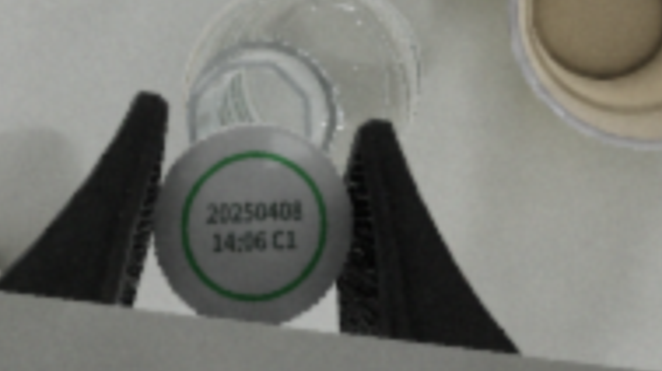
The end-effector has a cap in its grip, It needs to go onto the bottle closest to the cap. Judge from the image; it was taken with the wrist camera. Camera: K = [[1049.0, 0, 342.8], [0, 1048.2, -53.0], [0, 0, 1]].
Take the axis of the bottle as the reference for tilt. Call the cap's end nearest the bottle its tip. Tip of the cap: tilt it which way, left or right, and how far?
13° to the right

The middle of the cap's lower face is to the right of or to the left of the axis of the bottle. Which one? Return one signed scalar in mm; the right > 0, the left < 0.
+5.7

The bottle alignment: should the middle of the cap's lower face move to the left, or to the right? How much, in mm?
Left, 5.7 mm

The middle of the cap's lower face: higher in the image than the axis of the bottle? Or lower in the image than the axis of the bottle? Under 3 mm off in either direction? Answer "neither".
Lower

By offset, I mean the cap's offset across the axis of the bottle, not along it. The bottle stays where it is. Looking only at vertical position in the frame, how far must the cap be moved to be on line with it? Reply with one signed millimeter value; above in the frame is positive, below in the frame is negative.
+12.1 mm

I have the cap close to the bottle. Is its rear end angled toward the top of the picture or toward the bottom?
Top

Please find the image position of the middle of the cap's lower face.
[250, 217]

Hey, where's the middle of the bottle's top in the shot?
[249, 123]

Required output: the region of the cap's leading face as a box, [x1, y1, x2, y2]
[154, 122, 343, 316]

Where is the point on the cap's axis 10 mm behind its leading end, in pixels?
[253, 223]

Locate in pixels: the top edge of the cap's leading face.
[250, 122]

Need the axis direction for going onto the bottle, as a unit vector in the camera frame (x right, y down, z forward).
[0.09, 0.05, 0.99]

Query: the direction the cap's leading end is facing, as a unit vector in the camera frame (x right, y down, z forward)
[-0.13, 0.17, 0.98]

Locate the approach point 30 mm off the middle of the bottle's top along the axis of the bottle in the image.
[216, 144]

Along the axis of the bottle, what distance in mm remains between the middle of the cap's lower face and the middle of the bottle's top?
Can't tell exactly from nearly end-on: roughly 16 to 38 mm. A side view would settle it.

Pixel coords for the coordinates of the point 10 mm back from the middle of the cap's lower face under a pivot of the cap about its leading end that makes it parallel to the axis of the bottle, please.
[238, 231]

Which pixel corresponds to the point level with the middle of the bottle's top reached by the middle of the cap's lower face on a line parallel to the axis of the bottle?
[277, 186]

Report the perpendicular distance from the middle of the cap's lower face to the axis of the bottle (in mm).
13.3 mm
